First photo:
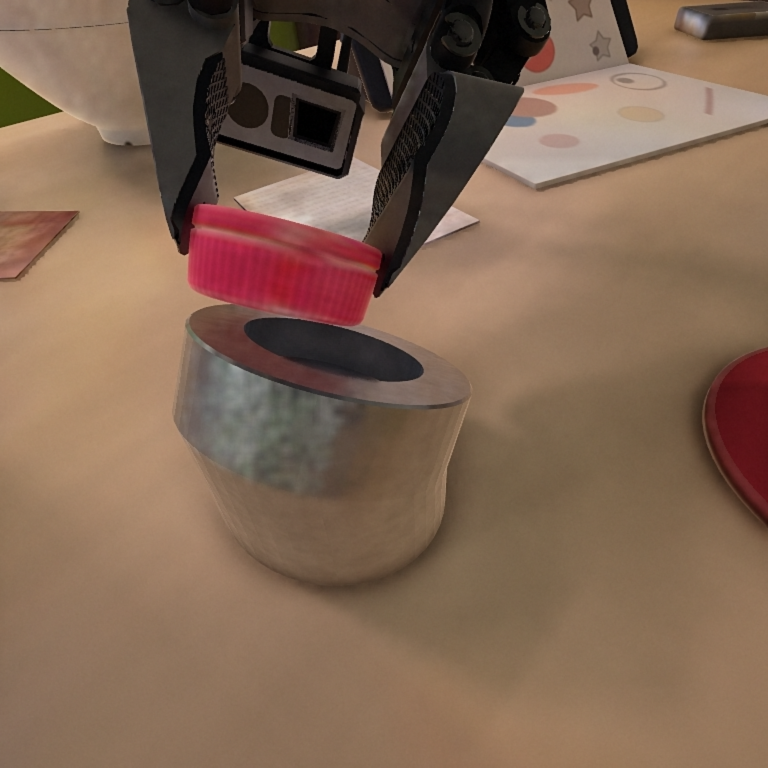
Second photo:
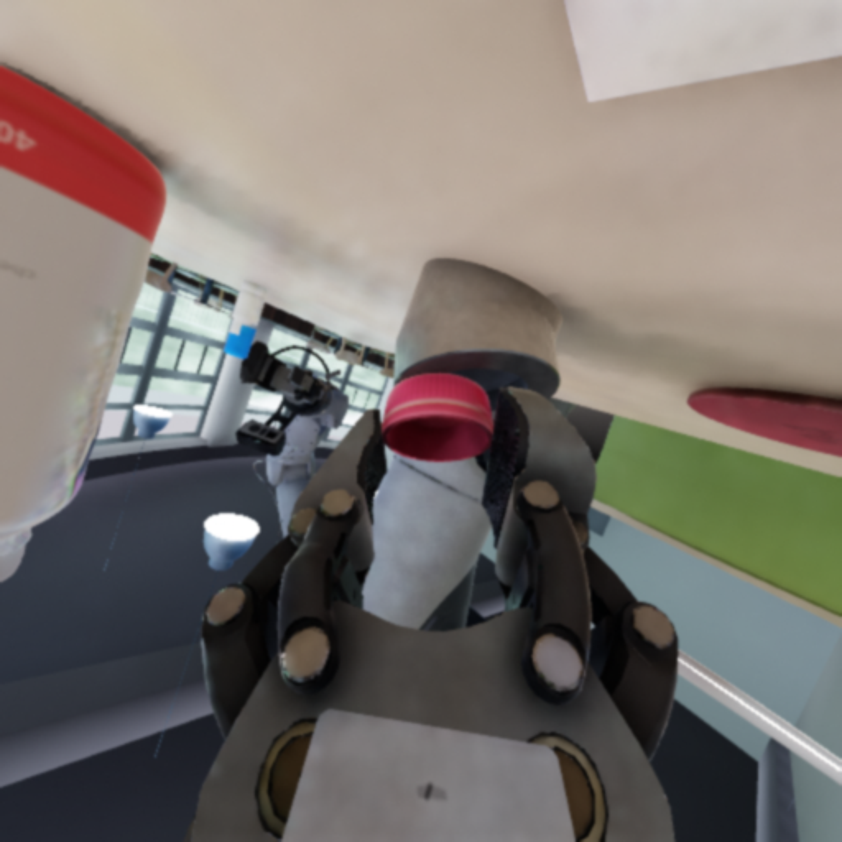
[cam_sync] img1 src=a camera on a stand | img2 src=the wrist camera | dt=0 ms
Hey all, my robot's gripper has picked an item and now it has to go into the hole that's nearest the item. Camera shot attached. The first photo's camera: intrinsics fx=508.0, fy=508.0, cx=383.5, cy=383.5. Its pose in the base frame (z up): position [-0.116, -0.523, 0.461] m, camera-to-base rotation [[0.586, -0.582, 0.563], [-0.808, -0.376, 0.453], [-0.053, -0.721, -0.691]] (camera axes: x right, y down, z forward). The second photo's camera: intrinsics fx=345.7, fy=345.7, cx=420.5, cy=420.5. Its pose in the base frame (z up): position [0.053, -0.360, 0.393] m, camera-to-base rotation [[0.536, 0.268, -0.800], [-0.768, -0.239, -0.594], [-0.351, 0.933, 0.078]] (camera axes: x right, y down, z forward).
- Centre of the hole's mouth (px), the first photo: (336, 346)
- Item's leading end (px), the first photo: (277, 308)
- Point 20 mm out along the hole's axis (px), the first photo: (357, 260)
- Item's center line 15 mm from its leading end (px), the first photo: (290, 242)
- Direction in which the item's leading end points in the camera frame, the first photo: [-0.23, 0.96, 0.16]
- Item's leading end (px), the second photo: (437, 400)
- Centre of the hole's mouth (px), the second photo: (474, 393)
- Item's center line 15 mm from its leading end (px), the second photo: (437, 435)
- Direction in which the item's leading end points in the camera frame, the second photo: [0.04, -0.88, 0.48]
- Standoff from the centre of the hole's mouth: 4.8 mm
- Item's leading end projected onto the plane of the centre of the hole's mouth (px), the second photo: (437, 390)
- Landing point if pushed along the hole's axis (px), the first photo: (273, 328)
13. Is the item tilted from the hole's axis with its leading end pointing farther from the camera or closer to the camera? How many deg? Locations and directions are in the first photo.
Closer, 8.2°
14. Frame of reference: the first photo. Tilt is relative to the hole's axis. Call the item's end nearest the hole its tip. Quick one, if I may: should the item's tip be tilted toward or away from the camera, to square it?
Away
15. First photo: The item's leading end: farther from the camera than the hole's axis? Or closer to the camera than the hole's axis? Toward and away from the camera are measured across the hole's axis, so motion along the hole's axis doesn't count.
Farther
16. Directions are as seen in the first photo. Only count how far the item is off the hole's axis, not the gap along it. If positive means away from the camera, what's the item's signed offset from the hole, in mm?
+2.8 mm
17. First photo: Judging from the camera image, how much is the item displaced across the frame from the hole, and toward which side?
15.0 mm toward the left
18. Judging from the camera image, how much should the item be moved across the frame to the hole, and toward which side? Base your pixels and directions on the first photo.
15.0 mm toward the right
